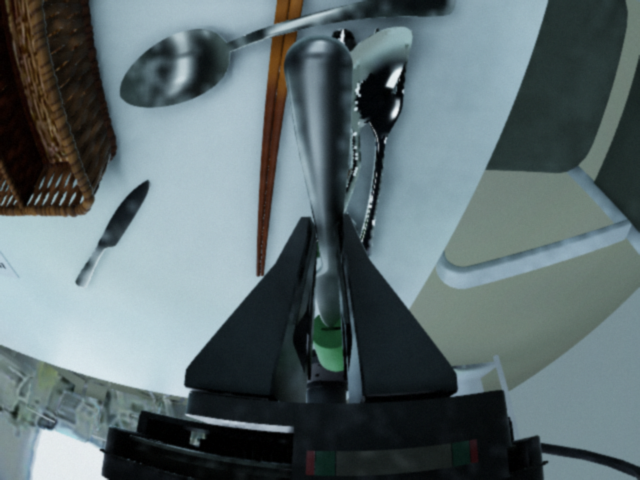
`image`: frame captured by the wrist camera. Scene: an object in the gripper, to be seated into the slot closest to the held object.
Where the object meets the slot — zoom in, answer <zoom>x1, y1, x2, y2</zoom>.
<zoom>280, 260, 380, 360</zoom>
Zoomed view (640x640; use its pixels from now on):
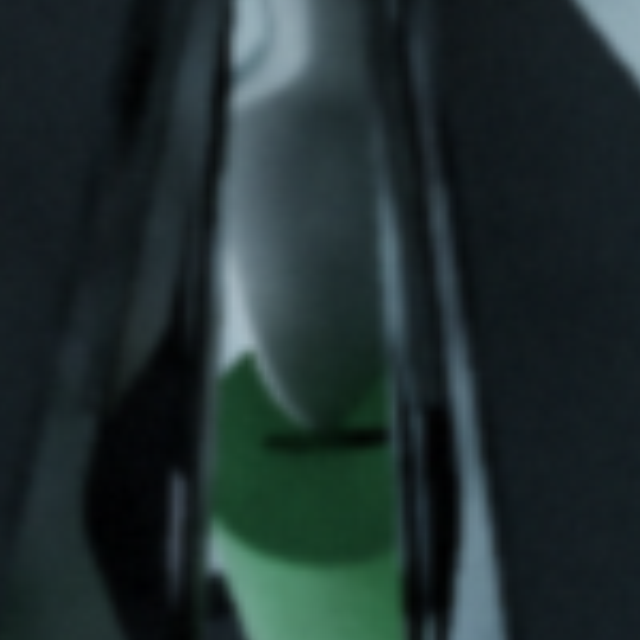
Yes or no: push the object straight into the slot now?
No. Tilt the object's back end 13° away from the camera, pivoting on its leading end. Then guide it straight in.
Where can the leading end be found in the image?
(327, 427)
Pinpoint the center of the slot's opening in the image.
(331, 440)
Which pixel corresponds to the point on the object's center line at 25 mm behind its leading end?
(322, 368)
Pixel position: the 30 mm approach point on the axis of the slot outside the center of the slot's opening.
(306, 318)
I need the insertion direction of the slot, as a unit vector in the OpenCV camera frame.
[0.13, 0.70, 0.71]
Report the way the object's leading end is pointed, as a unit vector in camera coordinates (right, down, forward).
[0.06, 0.53, 0.85]
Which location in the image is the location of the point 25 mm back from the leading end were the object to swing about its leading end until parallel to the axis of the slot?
(306, 325)
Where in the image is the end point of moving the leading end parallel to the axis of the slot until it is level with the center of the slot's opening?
(330, 440)
